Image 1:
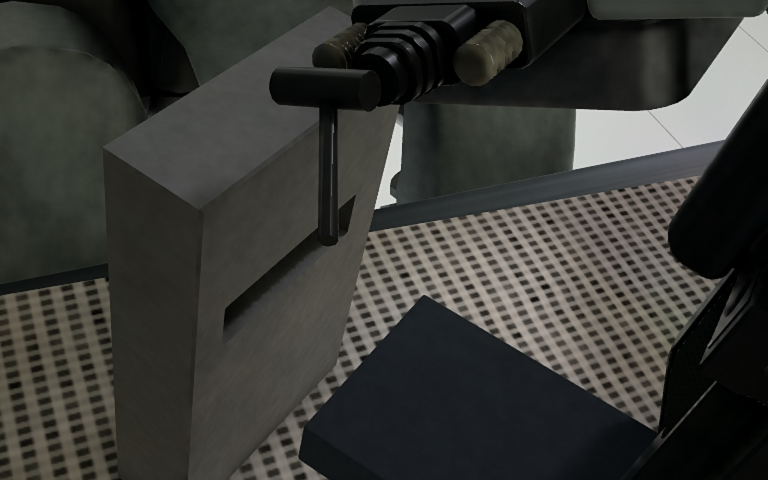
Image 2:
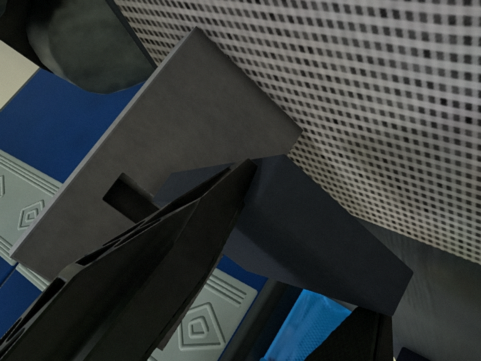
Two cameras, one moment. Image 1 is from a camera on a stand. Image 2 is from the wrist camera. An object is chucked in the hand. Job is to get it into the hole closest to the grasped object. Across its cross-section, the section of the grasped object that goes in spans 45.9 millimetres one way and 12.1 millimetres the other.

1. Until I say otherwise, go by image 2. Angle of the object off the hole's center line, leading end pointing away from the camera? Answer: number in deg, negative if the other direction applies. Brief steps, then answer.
If it were straight, the object would be seen about 24° from end-on
It's seen about 24° from end-on
Its back end leans 24 - 24 = 0°
So: 0

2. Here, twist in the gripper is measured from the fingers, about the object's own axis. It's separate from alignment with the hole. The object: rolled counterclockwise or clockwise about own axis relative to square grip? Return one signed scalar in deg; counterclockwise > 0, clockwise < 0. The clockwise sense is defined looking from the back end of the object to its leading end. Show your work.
Across its leading end, its midline runs from (201, 237) to (219, 209)
Square in the fingers, that would run from (199, 236) to (220, 211)
So it's rolled about 6° counterclockwise
So: +6

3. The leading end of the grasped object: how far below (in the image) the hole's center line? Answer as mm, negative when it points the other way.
-1.6

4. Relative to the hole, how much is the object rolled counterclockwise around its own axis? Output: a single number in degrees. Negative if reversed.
+1

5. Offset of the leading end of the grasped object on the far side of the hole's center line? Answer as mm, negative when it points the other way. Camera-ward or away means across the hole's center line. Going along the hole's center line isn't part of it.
+10.4

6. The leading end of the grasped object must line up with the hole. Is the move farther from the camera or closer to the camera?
Closer
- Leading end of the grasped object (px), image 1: (363, 371)
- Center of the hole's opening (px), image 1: (292, 266)
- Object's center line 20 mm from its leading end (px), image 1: (441, 422)
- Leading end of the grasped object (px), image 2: (210, 223)
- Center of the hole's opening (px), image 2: (159, 220)
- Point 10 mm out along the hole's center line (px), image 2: (167, 221)
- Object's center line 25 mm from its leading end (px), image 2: (242, 228)
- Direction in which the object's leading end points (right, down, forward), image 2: [-0.45, 0.02, 0.89]
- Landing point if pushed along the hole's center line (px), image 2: (184, 220)
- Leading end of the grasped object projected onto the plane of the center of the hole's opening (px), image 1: (265, 305)
